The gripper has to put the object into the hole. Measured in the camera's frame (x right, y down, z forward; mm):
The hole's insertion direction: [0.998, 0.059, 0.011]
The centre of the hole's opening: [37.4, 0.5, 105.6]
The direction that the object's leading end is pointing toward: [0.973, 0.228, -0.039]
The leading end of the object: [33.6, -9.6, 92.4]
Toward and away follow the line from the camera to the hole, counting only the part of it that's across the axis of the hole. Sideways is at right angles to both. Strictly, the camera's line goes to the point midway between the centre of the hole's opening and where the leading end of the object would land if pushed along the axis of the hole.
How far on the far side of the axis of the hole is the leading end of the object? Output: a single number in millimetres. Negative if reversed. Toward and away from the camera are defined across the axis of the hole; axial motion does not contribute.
-13
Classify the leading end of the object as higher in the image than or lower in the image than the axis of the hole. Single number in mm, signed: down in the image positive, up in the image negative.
-11
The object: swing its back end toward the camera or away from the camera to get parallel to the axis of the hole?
Toward
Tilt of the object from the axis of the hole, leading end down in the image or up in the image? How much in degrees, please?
10 deg down
